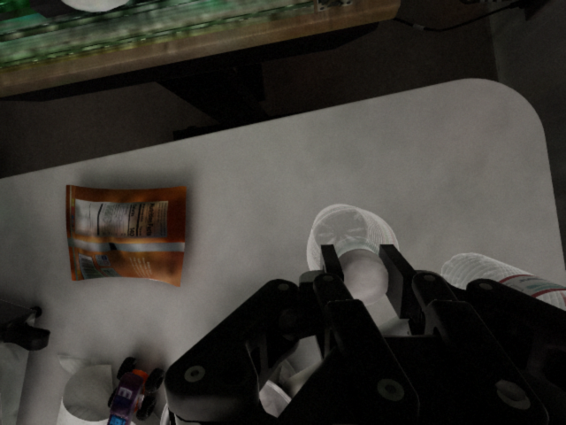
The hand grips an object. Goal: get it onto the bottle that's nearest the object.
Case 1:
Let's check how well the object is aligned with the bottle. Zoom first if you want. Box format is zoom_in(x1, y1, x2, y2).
zoom_in(310, 210, 420, 320)
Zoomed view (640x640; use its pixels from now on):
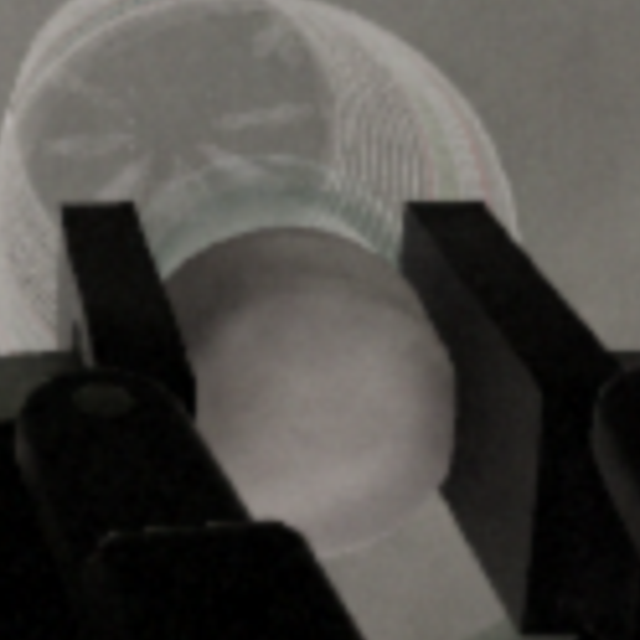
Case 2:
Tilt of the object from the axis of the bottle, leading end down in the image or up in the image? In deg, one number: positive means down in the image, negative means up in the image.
-14
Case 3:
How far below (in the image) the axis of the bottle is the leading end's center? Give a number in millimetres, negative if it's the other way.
0.7
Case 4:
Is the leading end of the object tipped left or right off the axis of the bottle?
Left
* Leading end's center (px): (278, 365)
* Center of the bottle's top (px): (277, 325)
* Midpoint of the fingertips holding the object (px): (261, 292)
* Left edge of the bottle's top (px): (130, 321)
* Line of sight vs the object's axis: 31°
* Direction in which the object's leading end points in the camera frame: [0.04, -0.30, 0.95]
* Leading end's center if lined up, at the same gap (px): (294, 358)
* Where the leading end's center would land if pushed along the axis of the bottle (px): (262, 332)
